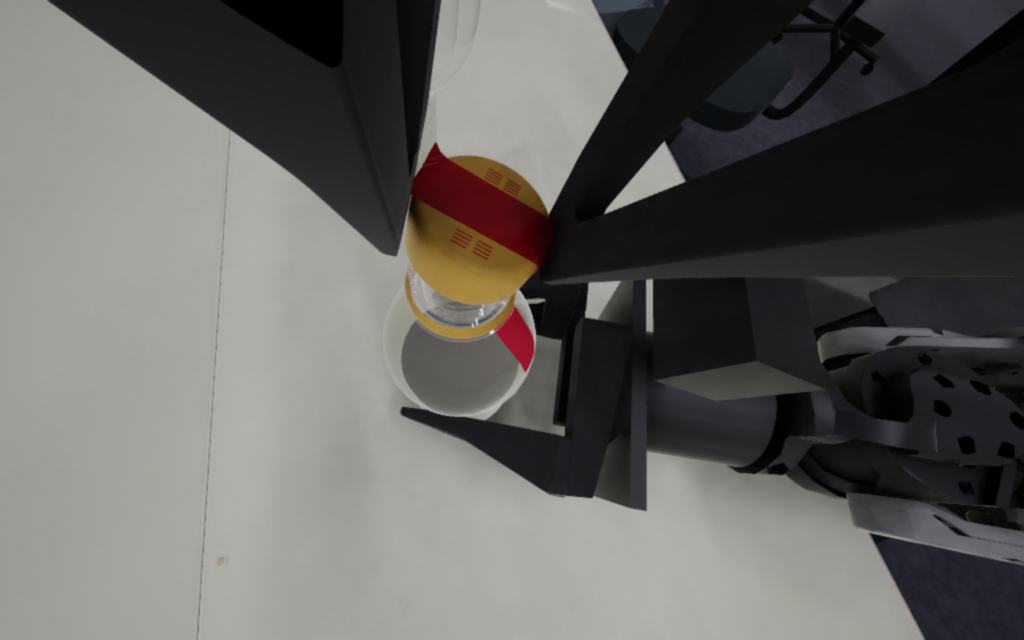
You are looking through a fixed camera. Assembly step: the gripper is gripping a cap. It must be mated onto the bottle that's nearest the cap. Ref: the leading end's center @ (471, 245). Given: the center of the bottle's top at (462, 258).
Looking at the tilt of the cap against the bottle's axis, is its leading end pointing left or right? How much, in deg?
left, 13 degrees
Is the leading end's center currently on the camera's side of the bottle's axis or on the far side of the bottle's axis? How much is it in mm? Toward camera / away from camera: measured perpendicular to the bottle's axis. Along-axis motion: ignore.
far side, 0.1 mm
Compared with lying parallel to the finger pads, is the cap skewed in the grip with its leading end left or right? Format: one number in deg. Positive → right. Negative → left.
0
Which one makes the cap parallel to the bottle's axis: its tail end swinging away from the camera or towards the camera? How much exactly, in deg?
away, 2 degrees
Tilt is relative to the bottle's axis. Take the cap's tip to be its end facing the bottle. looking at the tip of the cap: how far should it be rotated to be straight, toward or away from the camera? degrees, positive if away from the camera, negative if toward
-2°
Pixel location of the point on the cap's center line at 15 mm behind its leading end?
(491, 204)
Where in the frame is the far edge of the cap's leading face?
(474, 193)
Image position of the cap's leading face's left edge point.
(404, 232)
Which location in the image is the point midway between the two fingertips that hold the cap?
(477, 241)
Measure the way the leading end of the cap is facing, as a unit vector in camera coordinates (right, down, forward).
[-0.36, 0.32, 0.88]
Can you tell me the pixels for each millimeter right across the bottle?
4.1
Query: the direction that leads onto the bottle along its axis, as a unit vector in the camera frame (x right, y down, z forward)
[-0.15, 0.38, 0.91]
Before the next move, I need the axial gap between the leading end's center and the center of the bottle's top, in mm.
5.5 mm
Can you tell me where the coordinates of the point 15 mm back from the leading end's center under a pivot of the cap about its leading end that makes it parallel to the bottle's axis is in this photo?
(474, 199)
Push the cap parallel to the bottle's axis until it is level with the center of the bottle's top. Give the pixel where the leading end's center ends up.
(471, 258)
